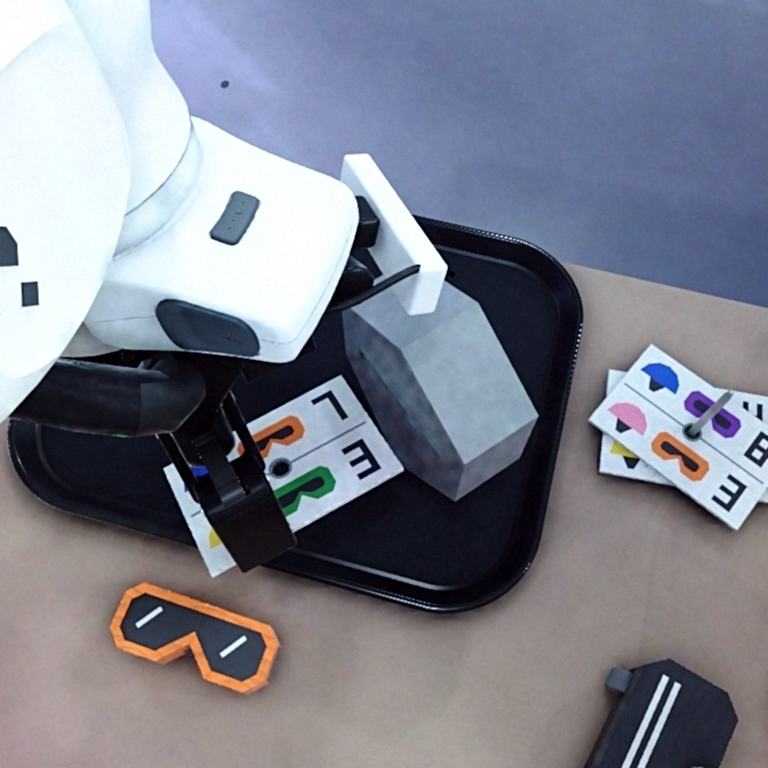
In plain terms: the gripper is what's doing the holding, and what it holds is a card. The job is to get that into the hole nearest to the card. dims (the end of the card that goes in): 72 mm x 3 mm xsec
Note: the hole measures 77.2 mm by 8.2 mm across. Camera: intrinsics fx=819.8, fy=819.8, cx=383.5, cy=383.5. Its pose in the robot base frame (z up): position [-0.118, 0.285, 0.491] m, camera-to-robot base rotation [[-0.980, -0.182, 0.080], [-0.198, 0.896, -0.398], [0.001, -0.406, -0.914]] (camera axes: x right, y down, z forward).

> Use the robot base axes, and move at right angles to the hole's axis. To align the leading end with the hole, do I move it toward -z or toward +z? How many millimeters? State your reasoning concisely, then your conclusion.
Move toward the bottom of the picture ≈ -0.1 mm, along [-0.68, 0.67, -0.32]
Move further from the camera ≈ -11.1 mm, along [0.23, -0.22, -0.95]
z: -0.1 × -0.32 + -11.1 × -0.95 = 10.6 mm
So: 10.6 mm +z

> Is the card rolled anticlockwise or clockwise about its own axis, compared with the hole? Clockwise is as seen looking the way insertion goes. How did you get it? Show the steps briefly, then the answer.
Across its leading end, its midline runs from (341, 376) to (403, 468)
Matched to the hole, that would run from (339, 369) to (404, 475)
So it's rolled about 13° anticlockwise
So: Anticlockwise

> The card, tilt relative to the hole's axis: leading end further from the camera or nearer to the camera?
Nearer

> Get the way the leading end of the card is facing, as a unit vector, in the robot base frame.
[-0.75, -0.66, 0.02]

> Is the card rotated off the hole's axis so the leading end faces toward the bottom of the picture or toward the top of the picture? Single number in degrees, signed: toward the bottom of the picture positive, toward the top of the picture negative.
+4

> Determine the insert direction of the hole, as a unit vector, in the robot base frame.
[-0.70, -0.71, 0.00]
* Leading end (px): (371, 420)
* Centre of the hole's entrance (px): (398, 403)
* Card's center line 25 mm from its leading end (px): (330, 442)
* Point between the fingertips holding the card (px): (242, 501)
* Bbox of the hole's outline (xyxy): [358, 346, 440, 462]
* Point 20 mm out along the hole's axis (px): (366, 423)
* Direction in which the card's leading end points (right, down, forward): [0.87, -0.46, 0.18]
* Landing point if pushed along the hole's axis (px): (394, 406)
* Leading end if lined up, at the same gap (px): (374, 418)
